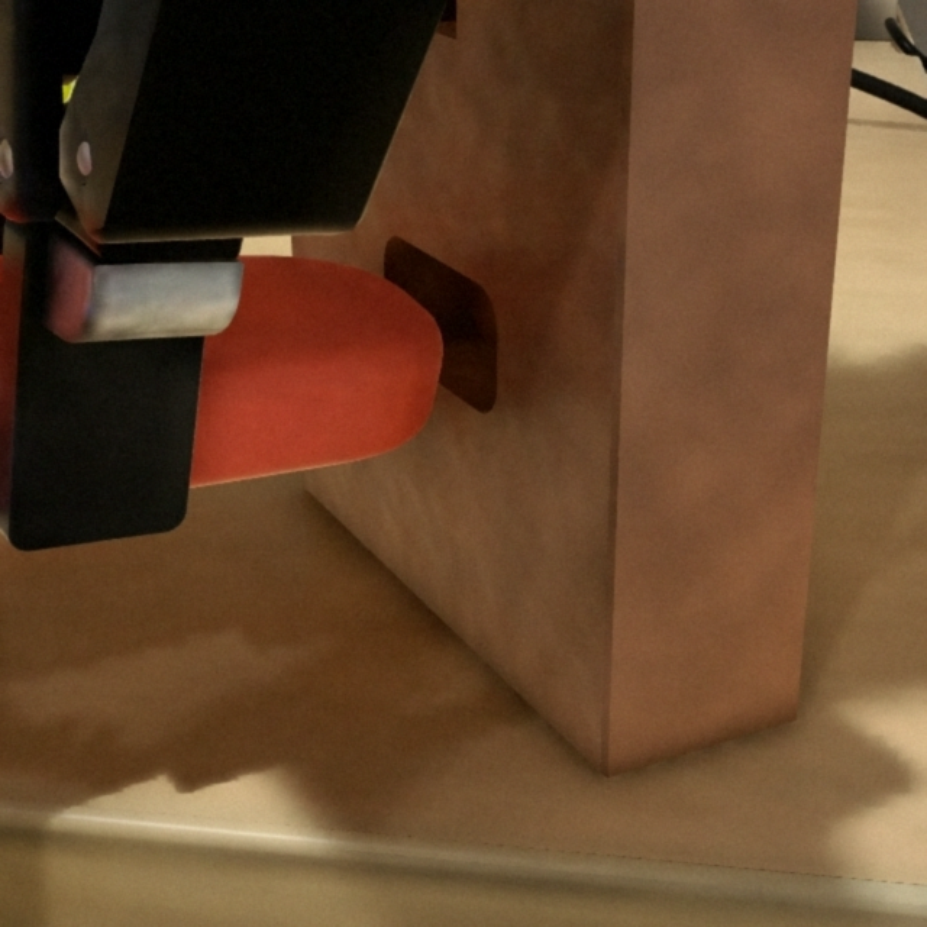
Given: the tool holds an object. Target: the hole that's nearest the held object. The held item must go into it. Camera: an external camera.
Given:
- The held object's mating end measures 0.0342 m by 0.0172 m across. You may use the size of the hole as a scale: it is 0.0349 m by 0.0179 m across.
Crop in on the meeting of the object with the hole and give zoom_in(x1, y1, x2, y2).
zoom_in(150, 40, 580, 470)
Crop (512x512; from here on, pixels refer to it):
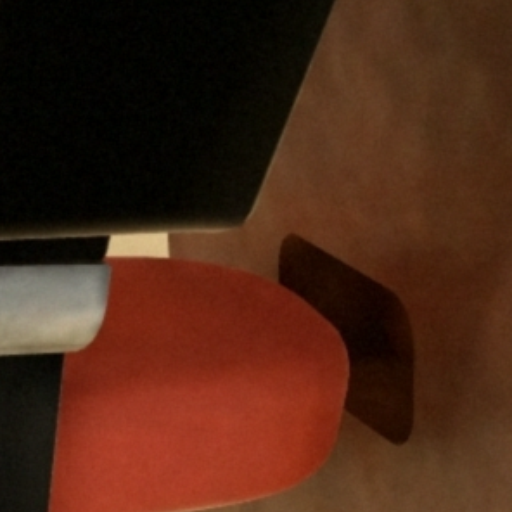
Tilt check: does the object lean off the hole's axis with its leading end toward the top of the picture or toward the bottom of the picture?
down
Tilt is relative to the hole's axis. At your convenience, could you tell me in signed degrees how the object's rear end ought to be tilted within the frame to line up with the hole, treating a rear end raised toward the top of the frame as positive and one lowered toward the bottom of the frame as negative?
-5°
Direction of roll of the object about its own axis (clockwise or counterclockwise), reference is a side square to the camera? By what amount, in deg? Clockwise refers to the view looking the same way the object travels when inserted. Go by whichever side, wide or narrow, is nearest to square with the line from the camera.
clockwise, 30 degrees
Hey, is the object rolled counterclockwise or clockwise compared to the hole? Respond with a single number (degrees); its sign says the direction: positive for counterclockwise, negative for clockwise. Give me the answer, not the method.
-10
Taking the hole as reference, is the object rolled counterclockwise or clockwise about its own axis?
clockwise
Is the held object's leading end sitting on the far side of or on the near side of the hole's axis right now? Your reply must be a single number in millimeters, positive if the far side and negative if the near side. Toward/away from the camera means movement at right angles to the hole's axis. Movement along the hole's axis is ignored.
5.3
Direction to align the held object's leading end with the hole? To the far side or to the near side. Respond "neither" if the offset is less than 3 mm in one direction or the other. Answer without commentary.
near side
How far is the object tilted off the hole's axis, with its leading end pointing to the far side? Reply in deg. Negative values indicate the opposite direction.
8
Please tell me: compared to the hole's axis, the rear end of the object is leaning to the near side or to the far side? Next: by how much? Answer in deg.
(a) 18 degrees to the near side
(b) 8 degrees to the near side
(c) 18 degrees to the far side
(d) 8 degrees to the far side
b
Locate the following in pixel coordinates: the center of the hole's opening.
(342,336)
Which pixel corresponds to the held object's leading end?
(313,368)
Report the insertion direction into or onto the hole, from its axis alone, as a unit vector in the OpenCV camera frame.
[0.89, -0.19, 0.42]
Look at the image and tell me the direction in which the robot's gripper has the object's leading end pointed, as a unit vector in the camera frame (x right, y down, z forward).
[0.83, -0.10, 0.55]
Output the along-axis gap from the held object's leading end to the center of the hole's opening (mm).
2.0 mm
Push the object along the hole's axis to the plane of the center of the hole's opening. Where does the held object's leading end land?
(328,365)
